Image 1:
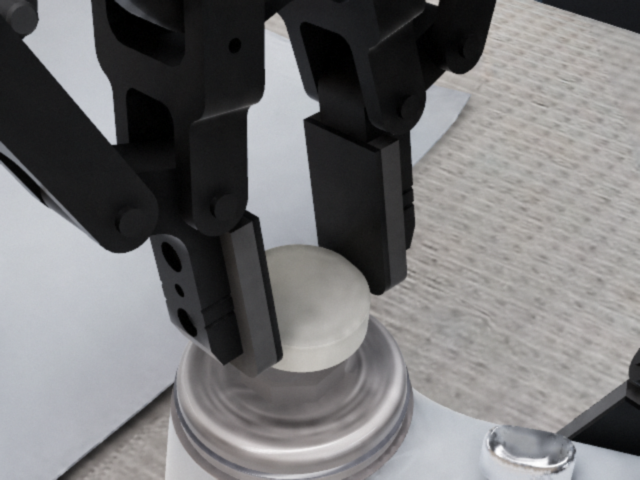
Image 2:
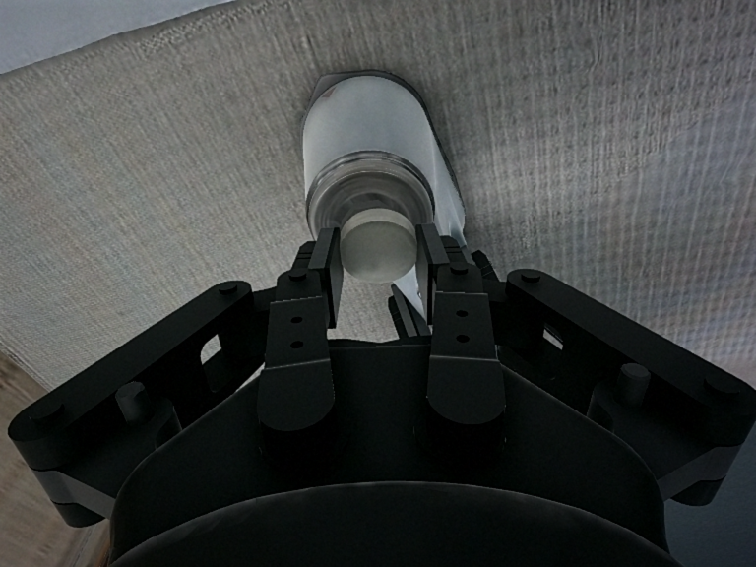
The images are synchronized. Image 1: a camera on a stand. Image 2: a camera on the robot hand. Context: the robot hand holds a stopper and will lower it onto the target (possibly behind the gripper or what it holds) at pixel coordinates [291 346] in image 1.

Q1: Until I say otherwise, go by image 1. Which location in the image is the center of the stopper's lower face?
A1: (299, 317)
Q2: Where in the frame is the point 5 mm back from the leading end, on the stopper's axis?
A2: (300, 302)
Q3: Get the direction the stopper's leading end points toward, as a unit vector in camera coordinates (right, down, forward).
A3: [-0.05, 0.71, 0.70]
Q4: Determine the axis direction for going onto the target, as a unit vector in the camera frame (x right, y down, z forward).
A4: [-0.01, 0.75, 0.66]
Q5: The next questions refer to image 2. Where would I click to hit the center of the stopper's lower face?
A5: (378, 241)
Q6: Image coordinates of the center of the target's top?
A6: (371, 233)
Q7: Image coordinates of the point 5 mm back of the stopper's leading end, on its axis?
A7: (378, 249)
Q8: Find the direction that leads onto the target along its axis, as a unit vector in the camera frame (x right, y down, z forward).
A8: [-0.03, -0.61, 0.79]
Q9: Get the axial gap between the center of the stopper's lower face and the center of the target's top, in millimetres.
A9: 7.2 mm
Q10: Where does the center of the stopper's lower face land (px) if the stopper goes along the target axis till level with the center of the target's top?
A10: (377, 232)
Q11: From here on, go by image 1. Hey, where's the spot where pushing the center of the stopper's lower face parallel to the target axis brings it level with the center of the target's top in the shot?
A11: (299, 340)
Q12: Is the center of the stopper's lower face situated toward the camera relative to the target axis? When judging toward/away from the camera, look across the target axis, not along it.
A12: No
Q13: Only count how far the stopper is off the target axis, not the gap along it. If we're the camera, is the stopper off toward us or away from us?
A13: away from us
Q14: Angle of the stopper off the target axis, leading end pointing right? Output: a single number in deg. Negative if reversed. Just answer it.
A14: -3
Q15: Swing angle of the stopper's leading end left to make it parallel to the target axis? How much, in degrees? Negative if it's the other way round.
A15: -3
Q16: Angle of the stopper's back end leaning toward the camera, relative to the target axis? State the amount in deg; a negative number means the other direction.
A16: 4
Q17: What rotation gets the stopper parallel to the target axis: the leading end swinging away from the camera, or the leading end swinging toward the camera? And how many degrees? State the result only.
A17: Toward, 4°
